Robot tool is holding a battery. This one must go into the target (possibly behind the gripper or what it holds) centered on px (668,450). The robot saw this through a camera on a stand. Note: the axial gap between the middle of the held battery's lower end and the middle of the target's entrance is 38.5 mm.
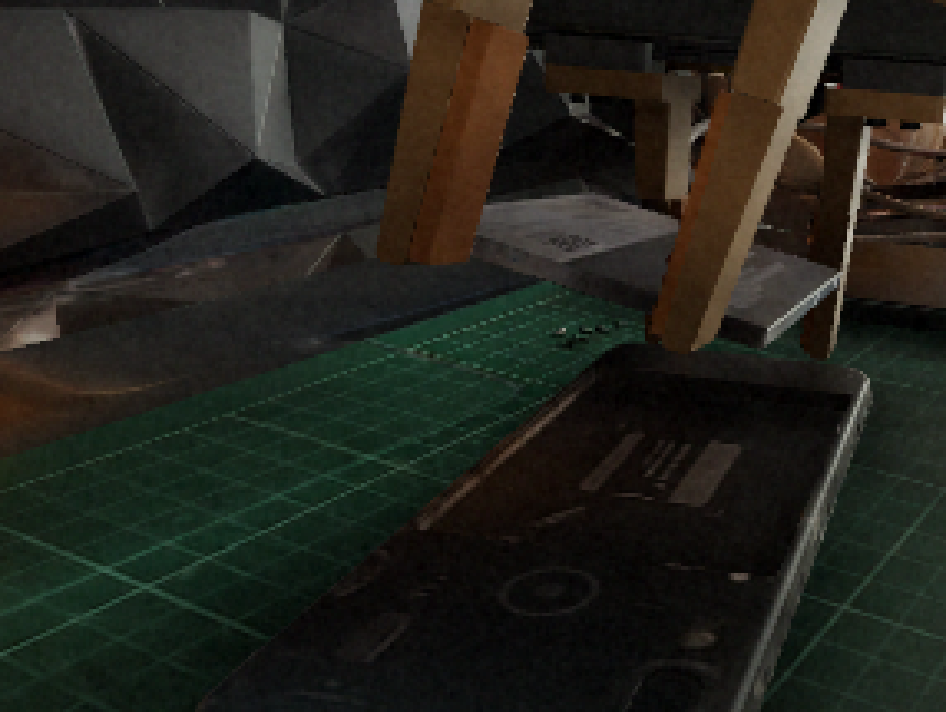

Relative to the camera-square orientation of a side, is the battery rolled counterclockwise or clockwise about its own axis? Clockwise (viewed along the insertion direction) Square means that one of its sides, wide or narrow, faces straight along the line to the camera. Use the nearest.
Clockwise
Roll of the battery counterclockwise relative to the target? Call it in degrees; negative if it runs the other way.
-1
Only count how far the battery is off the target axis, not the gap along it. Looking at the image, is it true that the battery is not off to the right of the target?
Yes
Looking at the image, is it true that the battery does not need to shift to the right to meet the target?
No
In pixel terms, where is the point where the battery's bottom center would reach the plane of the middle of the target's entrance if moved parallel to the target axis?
x=654, y=453
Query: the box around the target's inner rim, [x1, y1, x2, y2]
[407, 364, 853, 578]
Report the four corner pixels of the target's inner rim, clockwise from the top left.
x=407, y=528, x=595, y=364, x=853, y=395, x=777, y=578
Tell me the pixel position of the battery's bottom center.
x=659, y=265
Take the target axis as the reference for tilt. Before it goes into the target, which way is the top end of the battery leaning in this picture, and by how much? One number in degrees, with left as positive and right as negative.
-14°
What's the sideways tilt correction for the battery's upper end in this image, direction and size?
Left, 14°
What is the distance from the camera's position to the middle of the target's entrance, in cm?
22.0 cm
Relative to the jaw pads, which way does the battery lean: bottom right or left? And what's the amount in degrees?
Can't tell exactly from this view: probably between 6 degrees left and 34 degrees right. A closer look or another angle would help.
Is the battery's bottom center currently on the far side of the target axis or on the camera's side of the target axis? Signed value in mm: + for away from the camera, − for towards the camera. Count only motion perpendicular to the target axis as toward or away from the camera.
-1.5
